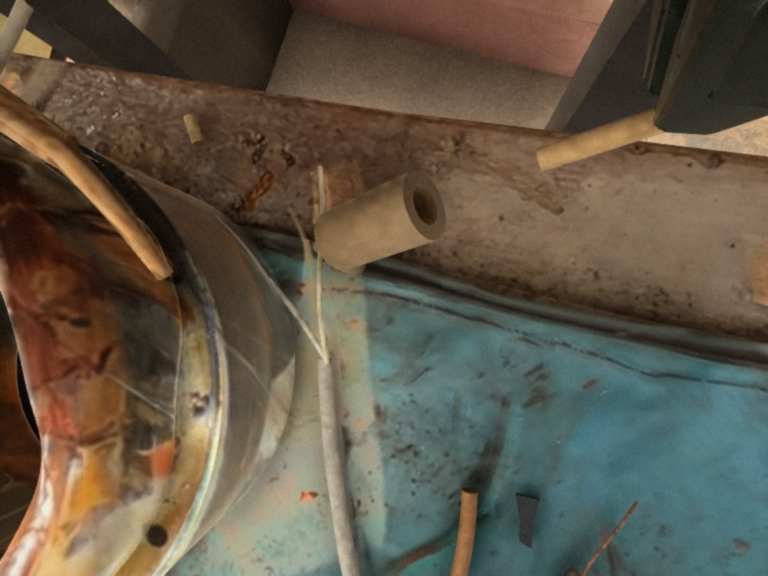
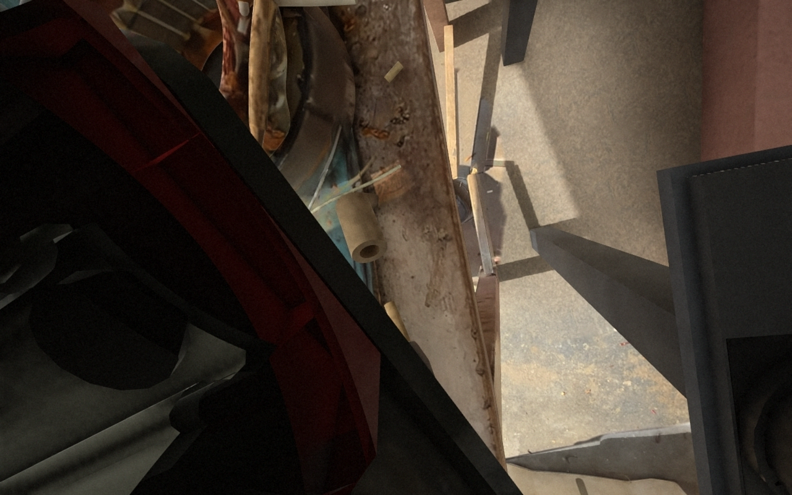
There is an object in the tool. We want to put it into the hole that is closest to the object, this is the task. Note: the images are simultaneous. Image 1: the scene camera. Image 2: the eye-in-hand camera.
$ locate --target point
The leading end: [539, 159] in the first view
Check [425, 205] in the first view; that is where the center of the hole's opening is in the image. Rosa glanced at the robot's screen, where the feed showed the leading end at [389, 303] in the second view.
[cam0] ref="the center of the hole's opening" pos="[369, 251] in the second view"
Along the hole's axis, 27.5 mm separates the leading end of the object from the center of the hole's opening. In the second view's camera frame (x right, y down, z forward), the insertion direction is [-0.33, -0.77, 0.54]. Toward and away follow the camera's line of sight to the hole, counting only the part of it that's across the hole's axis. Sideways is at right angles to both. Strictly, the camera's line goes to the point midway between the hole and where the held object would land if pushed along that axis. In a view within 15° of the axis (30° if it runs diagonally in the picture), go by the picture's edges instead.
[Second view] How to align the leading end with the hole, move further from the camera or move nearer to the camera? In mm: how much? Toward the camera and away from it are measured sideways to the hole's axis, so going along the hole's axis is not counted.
0.0 mm
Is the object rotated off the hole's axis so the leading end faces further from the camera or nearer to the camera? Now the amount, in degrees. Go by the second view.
Nearer, 7°
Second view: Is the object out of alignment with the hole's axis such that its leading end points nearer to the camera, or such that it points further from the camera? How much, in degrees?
Nearer, 7°
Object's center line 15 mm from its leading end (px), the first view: [626, 131]
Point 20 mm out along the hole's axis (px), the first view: [504, 174]
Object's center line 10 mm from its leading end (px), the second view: [398, 326]
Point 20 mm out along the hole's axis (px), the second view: [383, 288]
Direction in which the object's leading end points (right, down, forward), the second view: [-0.37, -0.82, 0.43]
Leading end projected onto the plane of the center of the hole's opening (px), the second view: [369, 251]
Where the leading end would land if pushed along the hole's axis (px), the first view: [425, 205]
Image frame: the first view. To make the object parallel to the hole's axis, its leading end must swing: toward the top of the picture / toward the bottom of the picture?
Down
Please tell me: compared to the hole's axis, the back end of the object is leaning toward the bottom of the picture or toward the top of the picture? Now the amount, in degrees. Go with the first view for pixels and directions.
Down, 4°
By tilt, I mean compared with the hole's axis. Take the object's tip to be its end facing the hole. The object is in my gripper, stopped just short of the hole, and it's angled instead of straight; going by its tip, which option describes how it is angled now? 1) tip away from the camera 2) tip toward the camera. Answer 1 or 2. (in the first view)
2
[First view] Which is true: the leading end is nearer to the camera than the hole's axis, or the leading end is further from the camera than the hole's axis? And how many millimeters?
0.0 mm
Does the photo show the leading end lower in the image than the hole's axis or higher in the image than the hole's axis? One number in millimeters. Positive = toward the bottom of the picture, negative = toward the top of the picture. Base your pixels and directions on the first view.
0.0
